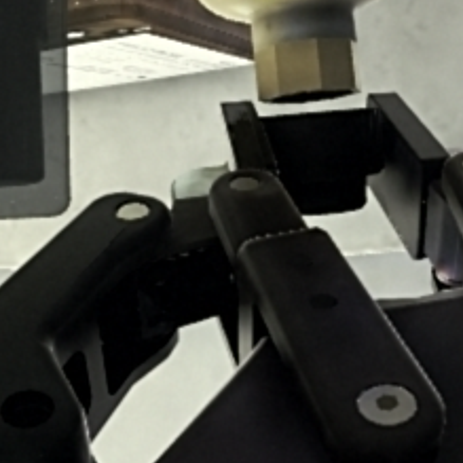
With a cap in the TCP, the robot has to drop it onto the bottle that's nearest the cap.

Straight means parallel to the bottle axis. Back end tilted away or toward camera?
away

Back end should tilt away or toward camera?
toward
